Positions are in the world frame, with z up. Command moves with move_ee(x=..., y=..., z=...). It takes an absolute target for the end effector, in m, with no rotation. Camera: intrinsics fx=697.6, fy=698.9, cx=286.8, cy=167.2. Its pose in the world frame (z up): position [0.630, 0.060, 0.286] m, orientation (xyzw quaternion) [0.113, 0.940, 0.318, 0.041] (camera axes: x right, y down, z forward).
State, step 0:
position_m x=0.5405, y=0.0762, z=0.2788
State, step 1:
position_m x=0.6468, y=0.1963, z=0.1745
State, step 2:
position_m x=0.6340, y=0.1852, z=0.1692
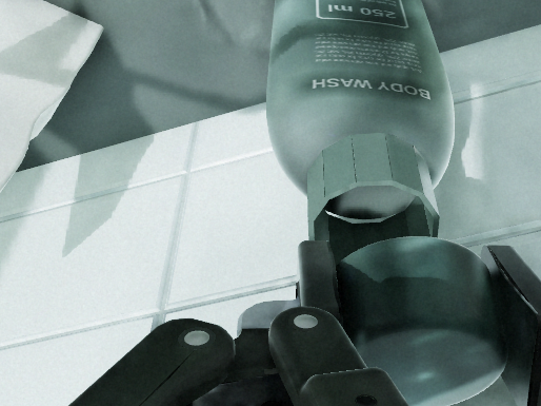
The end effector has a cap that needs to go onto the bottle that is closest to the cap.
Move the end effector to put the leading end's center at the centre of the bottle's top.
move_ee(x=0.6397, y=0.1820, z=0.1536)

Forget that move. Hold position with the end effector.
move_ee(x=0.6340, y=0.1852, z=0.1692)
